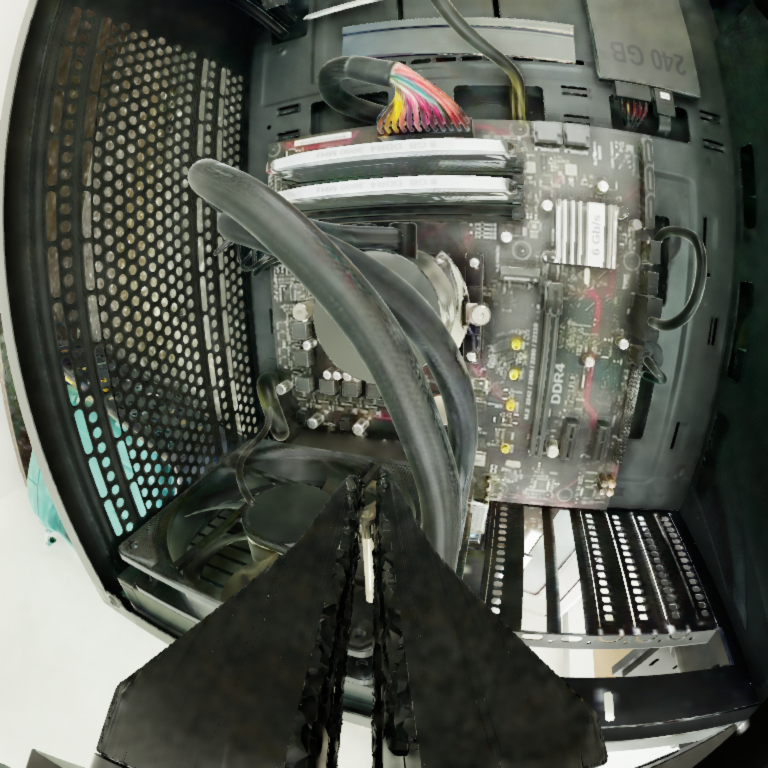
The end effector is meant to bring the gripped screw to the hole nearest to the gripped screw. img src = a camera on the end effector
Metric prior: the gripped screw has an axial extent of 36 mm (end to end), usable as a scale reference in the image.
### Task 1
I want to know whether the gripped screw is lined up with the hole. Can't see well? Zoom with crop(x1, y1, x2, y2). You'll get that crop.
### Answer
crop(310, 500, 450, 640)
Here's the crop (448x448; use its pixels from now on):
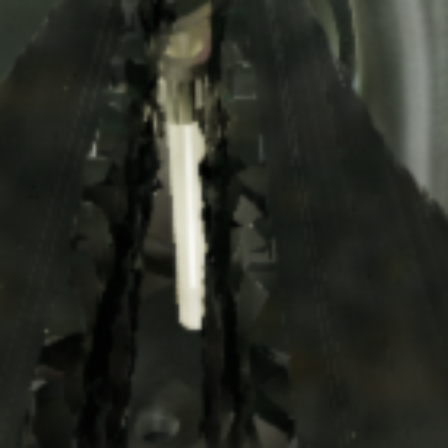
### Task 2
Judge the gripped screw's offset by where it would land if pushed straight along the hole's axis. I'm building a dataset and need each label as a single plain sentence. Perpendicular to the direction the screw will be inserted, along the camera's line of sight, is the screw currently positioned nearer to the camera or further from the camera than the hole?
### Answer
It is positioned further from the camera.
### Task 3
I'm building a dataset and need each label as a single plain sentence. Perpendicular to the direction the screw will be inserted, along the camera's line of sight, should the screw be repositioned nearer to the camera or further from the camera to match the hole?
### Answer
It should be repositioned nearer to the camera.
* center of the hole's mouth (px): x=156, y=426
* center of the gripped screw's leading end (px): x=197, y=319
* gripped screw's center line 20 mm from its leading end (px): x=189, y=181
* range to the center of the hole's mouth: 13.3 cm
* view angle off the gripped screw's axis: 40 degrees
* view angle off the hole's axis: 35 degrees
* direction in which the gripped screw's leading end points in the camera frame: [0.02, 0.95, 0.32]
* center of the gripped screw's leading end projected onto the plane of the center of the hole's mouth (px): x=199, y=371
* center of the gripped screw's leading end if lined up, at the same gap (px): x=151, y=376
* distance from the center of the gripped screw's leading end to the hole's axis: 8.6 mm
